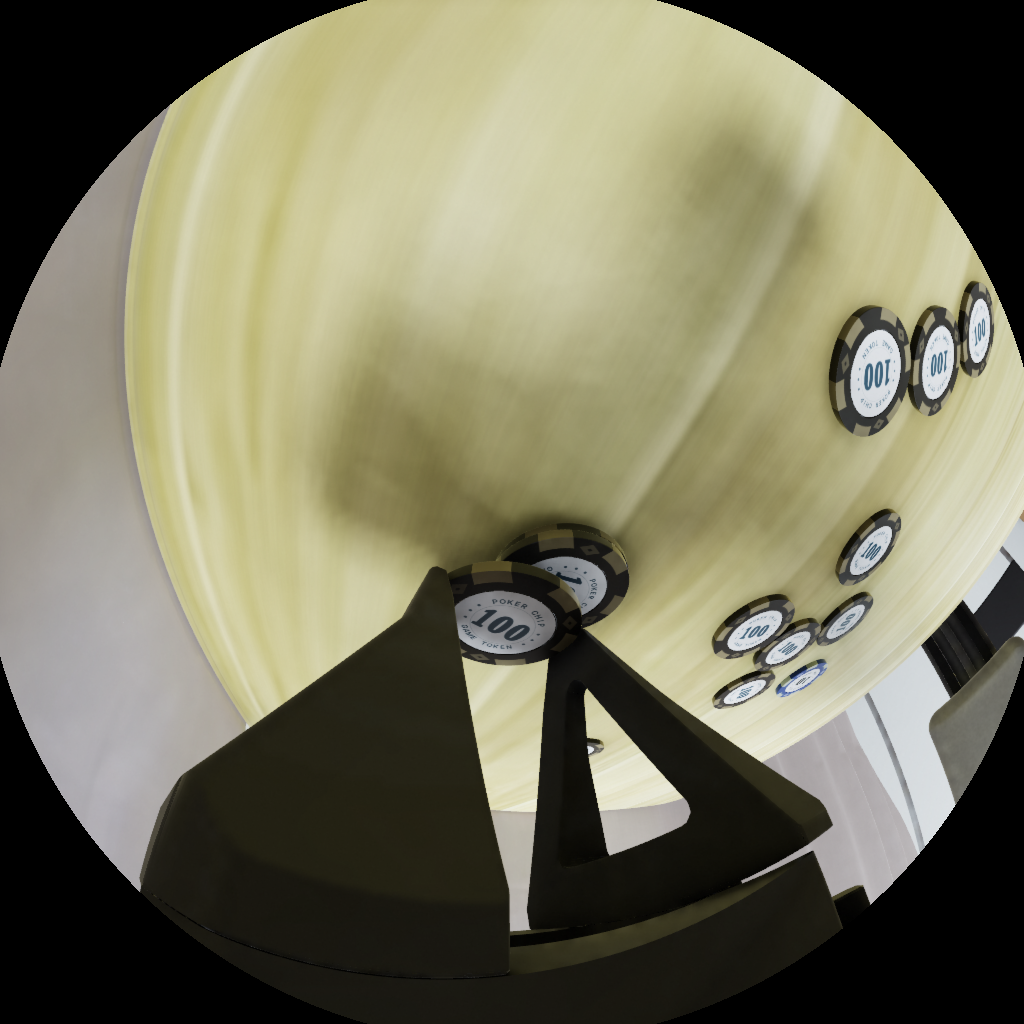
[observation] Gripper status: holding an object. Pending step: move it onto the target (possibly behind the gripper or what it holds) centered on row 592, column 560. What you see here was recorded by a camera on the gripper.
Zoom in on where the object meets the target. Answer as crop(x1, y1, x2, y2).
crop(280, 390, 660, 770)
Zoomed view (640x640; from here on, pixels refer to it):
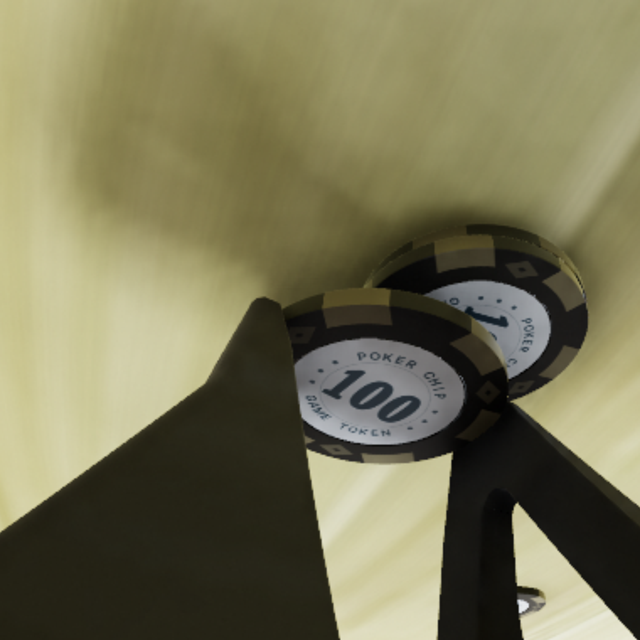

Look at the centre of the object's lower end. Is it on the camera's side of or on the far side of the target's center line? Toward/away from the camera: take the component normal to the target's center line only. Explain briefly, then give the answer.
Leading end at [376, 381], target at [471, 340]
Gap along the axis ≈ 9.9 mm
Pushed straight on, it lands at [377, 334]
Its miss has a component of 10.5 px towards the camera
Scale that way ≈ 4.03 px/mm
Offset = 10.5 / 4.03 = 2.6 mm
Answer: Camera's side

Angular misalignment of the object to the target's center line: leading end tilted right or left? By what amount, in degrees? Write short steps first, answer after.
Leading end at [376, 381]
10 mm back along its center line: [372, 435]
If it were straight, that would be at [374, 434]
The difference has a component of 2.2 px left
At about 6.96 px/mm, that's 2.2 / 6.96 = 0.3 mm
Its back end leans asin(0.3 / 10) = 2° that way, so its leading end points right
Answer: Right, 2°

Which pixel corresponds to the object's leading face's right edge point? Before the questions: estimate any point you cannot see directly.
[506, 377]

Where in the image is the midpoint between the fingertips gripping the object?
[374, 382]

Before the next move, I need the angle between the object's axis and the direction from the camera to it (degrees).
52°

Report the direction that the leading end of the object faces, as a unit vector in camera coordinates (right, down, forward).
[0.04, -0.58, 0.81]
